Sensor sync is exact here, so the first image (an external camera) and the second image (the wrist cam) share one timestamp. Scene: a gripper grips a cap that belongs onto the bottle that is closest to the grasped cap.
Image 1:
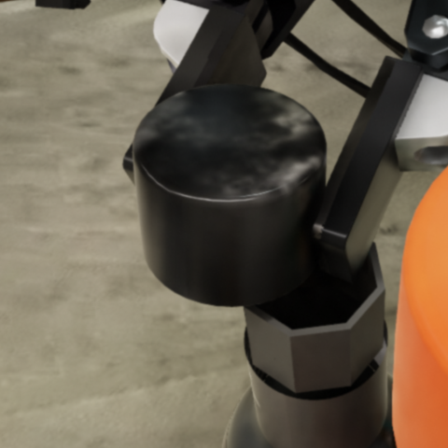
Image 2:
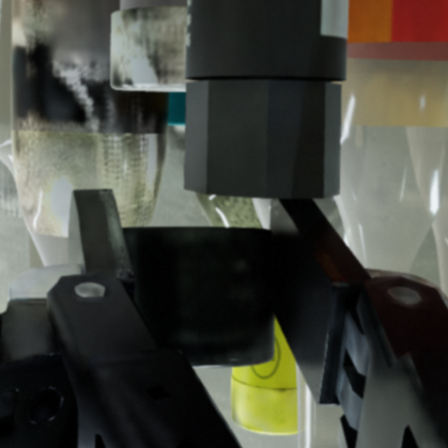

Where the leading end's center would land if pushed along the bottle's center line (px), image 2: (185, 188)

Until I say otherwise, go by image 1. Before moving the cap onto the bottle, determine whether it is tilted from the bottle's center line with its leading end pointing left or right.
Left

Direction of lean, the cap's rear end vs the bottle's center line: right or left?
Right
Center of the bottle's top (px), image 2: (260, 192)
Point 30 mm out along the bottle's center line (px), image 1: (303, 166)
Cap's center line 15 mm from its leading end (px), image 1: (232, 178)
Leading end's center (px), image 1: (233, 240)
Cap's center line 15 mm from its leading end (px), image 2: (186, 308)
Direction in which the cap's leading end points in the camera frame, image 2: [0.00, -0.99, 0.17]

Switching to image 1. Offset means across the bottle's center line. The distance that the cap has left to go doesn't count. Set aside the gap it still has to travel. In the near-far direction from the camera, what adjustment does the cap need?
Move it nearer the camera.

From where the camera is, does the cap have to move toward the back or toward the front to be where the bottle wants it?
front
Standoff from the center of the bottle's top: 8 mm
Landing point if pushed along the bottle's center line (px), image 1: (237, 265)
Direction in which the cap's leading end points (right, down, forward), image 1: [-0.05, 0.74, 0.67]
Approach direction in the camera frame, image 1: [0.03, 0.65, 0.76]
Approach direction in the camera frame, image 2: [0.02, -1.00, 0.01]
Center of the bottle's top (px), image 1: (310, 273)

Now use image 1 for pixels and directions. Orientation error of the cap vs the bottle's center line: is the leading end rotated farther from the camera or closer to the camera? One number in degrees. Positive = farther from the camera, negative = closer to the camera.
-7.1

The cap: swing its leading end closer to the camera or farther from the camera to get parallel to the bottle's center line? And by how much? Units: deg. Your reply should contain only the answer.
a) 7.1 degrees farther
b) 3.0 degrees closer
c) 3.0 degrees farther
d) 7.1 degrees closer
a
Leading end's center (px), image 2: (184, 229)
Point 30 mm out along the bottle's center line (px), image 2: (257, 350)

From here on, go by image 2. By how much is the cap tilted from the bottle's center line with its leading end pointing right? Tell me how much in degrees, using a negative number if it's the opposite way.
-2.7

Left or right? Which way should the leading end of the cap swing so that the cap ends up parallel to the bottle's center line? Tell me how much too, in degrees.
2.7 degrees right
